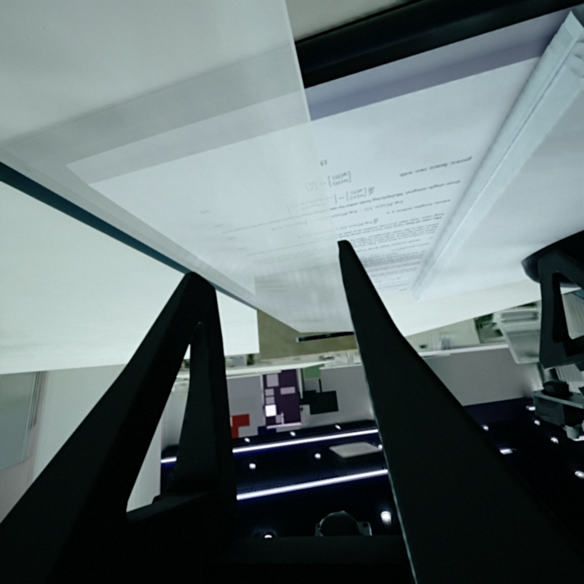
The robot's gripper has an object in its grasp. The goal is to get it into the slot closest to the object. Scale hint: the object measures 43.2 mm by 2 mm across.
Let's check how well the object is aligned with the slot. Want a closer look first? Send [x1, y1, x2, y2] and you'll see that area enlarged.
[260, 250, 390, 380]
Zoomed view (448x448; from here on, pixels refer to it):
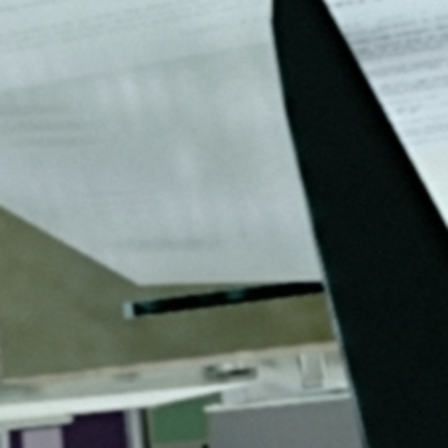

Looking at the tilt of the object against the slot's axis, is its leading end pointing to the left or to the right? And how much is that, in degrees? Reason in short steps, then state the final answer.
Leading end at (232, 277)
50 mm back along its center line: (199, 243)
If it were straight, that would be at (193, 244)
The difference has a component of 5.8 px to the right
At about 5.49 px/mm, that's 5.8 / 5.49 = 1.1 mm
Its tail end leans asin(1.1 / 50) = 1° that way, so its leading end points to the left
So: Left, 1°

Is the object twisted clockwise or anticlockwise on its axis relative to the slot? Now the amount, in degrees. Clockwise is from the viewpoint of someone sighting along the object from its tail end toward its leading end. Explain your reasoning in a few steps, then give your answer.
Across its leading end, its midline runs from (139, 280) to (329, 275)
Matched to the slot, that would run from (139, 290) to (328, 265)
So it's rolled about 6° clockwise
So: Clockwise, 6°

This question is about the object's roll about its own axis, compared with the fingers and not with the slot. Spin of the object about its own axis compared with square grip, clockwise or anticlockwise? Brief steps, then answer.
Across its leading end, its midline runs from (139, 280) to (329, 275)
Square in the fingers, that would run from (139, 292) to (328, 263)
So it's rolled about 7° clockwise
So: Clockwise

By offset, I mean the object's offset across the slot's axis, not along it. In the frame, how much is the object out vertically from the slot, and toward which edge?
4.1 mm, toward the top edge

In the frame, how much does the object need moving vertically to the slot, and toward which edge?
4.1 mm, toward the bottom edge
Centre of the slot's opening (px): (226, 297)
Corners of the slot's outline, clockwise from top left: (131, 302), (323, 277), (325, 292), (133, 316)
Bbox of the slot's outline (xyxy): [131, 277, 325, 316]
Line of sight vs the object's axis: 10°
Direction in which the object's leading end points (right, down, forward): [0.23, 0.25, 0.94]

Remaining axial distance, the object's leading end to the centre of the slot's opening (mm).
Hard to tell when looking along the axis: roughly 0 to 18 mm. A look from the side would settle it.
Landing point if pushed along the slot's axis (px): (234, 279)
